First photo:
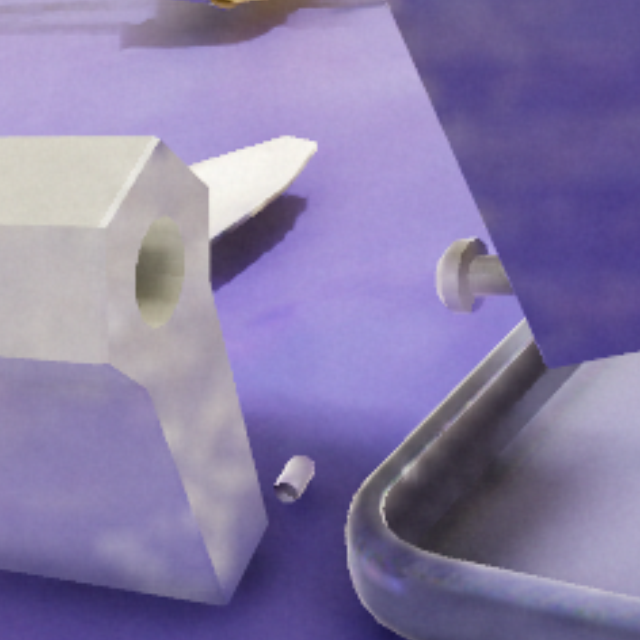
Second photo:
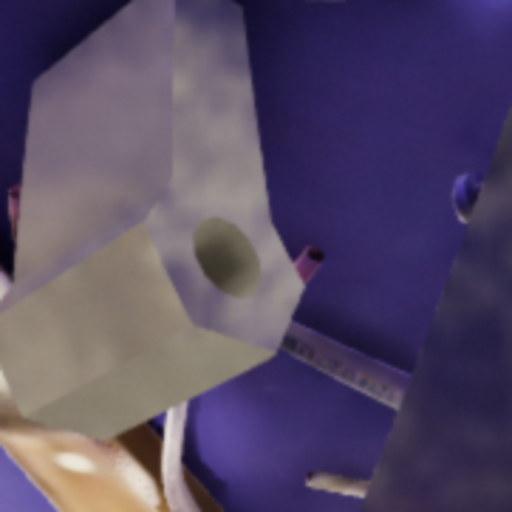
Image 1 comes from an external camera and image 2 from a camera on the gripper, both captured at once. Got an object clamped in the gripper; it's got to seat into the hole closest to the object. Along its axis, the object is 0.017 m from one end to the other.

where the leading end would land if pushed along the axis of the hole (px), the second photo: (268, 316)
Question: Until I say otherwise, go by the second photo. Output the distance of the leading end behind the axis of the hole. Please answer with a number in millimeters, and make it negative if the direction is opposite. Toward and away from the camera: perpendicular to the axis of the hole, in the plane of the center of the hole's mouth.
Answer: 0.6
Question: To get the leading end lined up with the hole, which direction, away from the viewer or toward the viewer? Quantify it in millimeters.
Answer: 0.6 mm toward
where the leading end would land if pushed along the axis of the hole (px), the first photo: (121, 262)
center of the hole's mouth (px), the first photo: (160, 272)
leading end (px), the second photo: (462, 204)
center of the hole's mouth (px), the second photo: (227, 257)
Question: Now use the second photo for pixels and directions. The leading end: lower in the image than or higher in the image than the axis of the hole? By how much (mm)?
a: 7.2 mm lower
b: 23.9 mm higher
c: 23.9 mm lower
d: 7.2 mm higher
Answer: a
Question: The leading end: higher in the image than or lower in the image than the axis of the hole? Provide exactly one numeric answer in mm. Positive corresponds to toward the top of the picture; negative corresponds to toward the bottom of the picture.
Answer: -7.2
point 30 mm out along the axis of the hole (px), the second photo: (452, 116)
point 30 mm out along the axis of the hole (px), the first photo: (536, 289)
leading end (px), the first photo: (447, 276)
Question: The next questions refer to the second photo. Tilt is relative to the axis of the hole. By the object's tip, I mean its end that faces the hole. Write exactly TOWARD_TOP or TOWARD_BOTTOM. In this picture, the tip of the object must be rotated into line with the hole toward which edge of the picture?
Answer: TOWARD_BOTTOM
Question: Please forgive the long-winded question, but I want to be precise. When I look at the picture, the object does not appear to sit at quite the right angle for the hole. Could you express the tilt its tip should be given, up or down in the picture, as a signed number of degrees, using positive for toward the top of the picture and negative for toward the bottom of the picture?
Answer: -10°
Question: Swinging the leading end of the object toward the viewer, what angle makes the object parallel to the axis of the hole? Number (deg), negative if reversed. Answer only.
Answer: 1
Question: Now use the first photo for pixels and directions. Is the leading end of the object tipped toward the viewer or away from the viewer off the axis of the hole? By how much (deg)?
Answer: 9 degrees away
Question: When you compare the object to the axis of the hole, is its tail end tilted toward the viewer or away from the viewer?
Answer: toward
